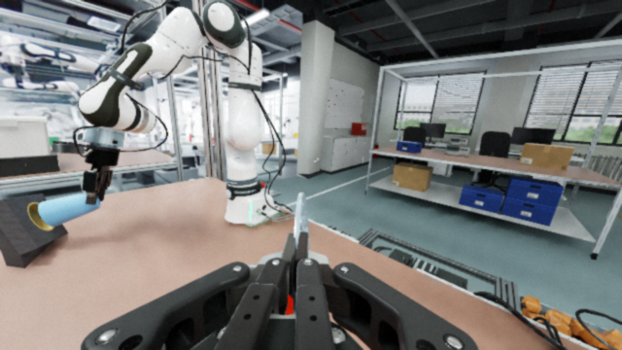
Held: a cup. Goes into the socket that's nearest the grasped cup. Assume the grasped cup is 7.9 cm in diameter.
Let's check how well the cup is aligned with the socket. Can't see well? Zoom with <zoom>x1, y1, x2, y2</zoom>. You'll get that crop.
<zoom>0, 190, 100, 290</zoom>
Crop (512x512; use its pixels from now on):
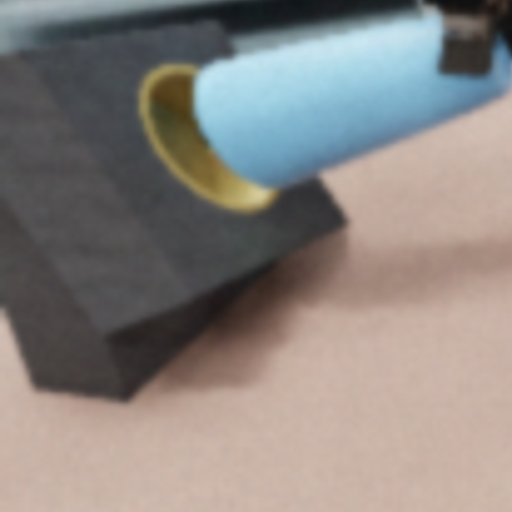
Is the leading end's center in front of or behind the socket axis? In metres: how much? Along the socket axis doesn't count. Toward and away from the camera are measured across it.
Unclear from this view: somewhere between 0.0060 m in front and 0.0120 m behind. I'd look again from closer, or from another side.
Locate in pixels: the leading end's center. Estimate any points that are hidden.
(249, 126)
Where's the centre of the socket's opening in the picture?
(215, 137)
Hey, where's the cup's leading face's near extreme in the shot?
(206, 141)
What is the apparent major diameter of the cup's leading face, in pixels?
145 px
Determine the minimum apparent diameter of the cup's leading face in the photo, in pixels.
85 px
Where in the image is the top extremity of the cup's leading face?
(213, 63)
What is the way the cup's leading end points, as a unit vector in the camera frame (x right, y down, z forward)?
[-0.83, 0.33, -0.44]
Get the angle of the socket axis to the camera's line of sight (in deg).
65°
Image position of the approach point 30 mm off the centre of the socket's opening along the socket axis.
(285, 112)
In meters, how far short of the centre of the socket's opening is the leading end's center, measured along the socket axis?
0.0115 m
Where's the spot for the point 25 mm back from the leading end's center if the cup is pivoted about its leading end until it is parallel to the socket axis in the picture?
(307, 106)
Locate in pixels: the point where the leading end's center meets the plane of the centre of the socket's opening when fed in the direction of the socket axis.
(222, 135)
